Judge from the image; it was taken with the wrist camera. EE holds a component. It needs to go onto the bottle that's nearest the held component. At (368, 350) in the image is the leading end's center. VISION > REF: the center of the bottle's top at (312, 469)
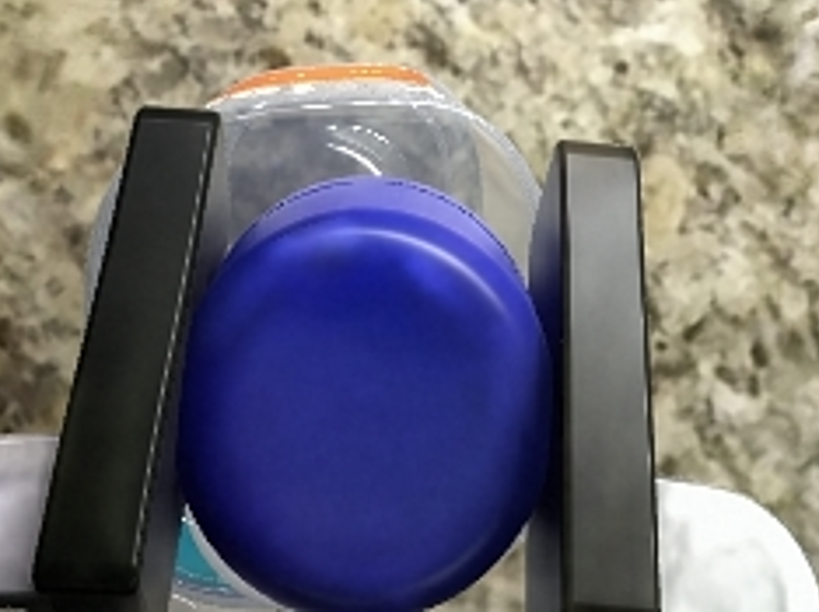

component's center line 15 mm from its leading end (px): (364, 396)
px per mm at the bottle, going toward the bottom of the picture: 11.3
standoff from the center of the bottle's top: 7 mm
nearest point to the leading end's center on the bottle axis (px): (310, 495)
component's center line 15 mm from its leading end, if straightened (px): (369, 395)
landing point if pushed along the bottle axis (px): (367, 332)
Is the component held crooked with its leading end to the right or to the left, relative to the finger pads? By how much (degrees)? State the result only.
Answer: 0 degrees
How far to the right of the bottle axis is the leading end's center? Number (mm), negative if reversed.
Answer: 5
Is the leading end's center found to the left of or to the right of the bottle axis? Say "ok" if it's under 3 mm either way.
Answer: right
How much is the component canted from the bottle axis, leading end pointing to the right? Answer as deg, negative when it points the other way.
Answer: 2
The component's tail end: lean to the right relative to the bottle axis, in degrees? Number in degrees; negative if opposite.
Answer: -2
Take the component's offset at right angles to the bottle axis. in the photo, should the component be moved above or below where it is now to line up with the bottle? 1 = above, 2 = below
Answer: 2
